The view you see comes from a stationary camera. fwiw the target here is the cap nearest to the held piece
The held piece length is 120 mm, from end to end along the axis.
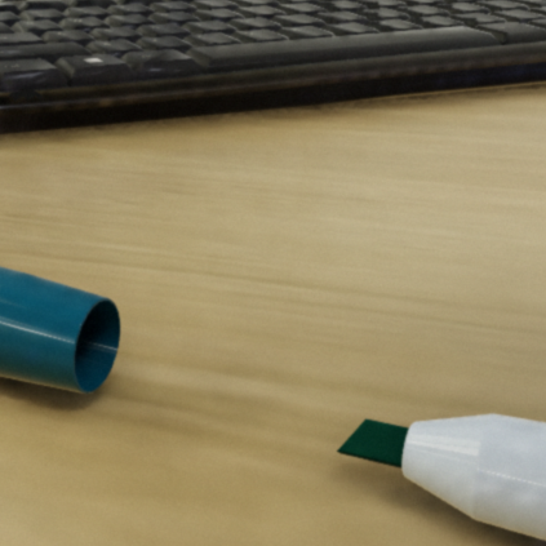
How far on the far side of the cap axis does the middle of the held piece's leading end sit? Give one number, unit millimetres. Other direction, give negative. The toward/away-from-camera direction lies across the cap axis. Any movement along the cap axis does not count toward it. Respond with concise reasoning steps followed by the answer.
Leading end at (341, 441), cap at (97, 345)
Gap along the axis ≈ 33.8 mm
Pushed straight in, it lands at (95, 373)
Its miss has a component of 4.2 px farther from the camera
Scale that way ≈ 3.1 px/mm
Offset = 4.2 / 3.1 = 1.4 mm
Final answer: +1.4
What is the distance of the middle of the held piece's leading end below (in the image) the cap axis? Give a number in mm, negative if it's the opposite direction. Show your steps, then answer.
Leading end at (341, 441), cap at (97, 345)
Gap along the axis ≈ 33.8 mm
Pushed straight in, it lands at (95, 373)
Its miss has a component of 27.5 px down in the image
Scale that way ≈ 7.11 px/mm
Offset = 27.5 / 7.11 = 3.9 mm
Final answer: +3.9
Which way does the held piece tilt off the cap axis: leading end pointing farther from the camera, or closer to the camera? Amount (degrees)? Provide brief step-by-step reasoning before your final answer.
If it were straight, the held piece would be seen about 78° from end-on
It's seen about 76° from end-on
Its back end leans 78 - 76 = 2° closer to the camera, so its leading end points farther from the camera
Final answer: Farther, 2°
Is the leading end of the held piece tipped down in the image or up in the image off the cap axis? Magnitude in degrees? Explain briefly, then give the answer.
Leading end at (341, 441)
20 mm back along its center line: (529, 485)
If it were straight, that would be at (528, 492)
The difference has a component of 7.3 px up in the image
At about 9.2 px/mm, that's 7.3 / 9.2 = 0.8 mm
Its back end leans asin(0.8 / 20) = 2° that way, so its leading end points down in the image
Final answer: Down, 2°
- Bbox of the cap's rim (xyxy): [74, 300, 119, 391]
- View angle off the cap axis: 64°
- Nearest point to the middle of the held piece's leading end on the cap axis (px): (345, 409)
